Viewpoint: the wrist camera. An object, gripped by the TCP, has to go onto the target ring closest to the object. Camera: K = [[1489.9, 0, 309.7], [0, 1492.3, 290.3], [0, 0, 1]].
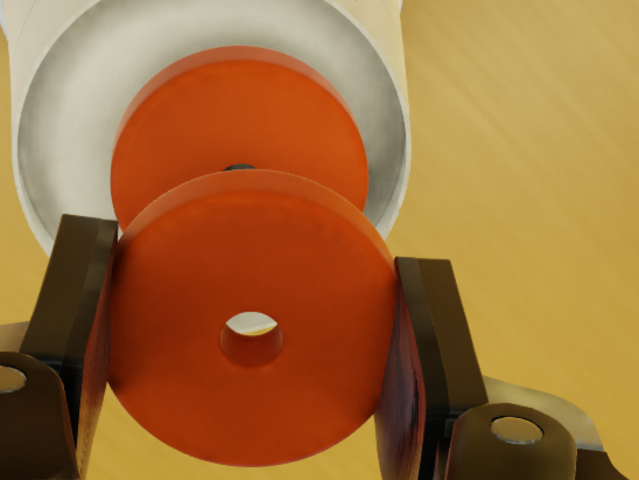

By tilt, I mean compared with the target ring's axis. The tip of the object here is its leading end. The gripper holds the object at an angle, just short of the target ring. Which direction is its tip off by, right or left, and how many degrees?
Right, 3 degrees
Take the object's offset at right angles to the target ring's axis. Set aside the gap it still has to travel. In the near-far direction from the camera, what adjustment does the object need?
Move it nearer the camera.
